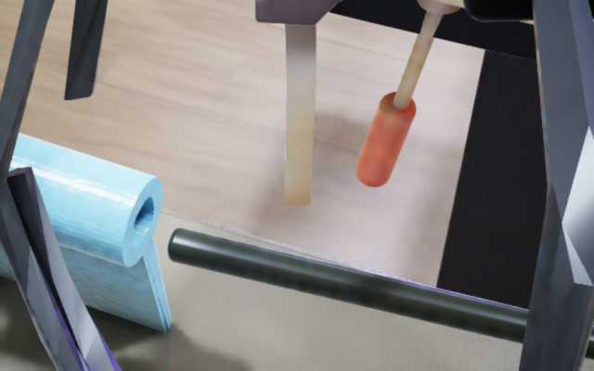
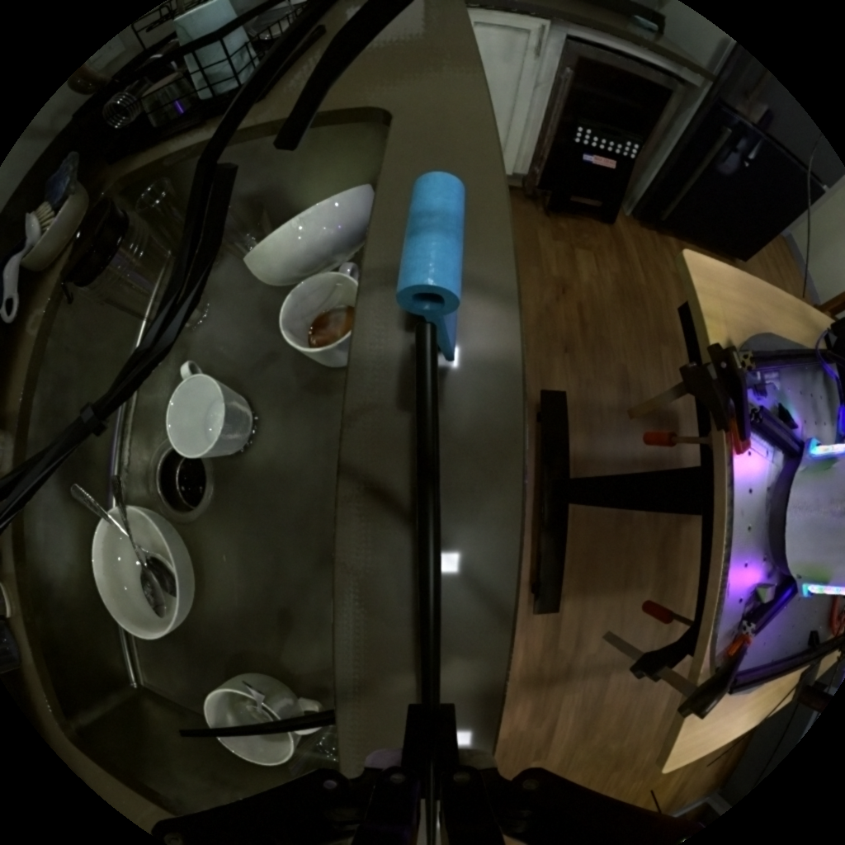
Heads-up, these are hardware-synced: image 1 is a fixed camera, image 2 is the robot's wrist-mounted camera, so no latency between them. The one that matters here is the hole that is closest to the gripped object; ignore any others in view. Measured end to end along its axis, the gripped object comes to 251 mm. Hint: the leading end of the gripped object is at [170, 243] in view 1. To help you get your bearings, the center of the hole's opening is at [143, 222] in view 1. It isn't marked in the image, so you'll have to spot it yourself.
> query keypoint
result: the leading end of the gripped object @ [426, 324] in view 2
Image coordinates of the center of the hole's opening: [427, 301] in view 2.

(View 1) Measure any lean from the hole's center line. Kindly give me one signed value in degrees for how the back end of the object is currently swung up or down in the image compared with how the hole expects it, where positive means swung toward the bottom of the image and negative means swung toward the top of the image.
-5°
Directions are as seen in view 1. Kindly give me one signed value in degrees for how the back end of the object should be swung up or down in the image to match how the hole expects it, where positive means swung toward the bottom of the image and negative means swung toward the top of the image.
+5°
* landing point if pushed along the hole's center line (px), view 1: [143, 234]
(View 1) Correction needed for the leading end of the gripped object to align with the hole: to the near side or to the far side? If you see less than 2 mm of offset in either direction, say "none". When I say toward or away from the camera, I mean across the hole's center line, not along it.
near side
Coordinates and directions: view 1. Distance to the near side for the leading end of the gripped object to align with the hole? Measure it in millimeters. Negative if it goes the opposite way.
3.6
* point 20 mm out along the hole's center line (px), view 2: [422, 353]
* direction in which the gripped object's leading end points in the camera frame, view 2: [-0.01, -0.98, 0.18]
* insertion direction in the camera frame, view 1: [-0.93, -0.29, 0.20]
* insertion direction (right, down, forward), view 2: [0.09, -0.98, 0.18]
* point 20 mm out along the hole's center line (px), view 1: [219, 247]
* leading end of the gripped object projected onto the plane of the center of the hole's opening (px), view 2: [427, 307]
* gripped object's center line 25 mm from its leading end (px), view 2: [427, 391]
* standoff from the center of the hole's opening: 7.1 mm
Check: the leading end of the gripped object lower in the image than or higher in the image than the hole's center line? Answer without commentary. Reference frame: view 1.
lower
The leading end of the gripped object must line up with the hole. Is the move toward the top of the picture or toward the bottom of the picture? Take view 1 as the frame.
up
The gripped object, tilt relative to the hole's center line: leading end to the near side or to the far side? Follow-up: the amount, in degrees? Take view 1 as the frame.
near side, 3 deg
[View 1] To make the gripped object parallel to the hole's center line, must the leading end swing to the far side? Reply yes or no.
yes
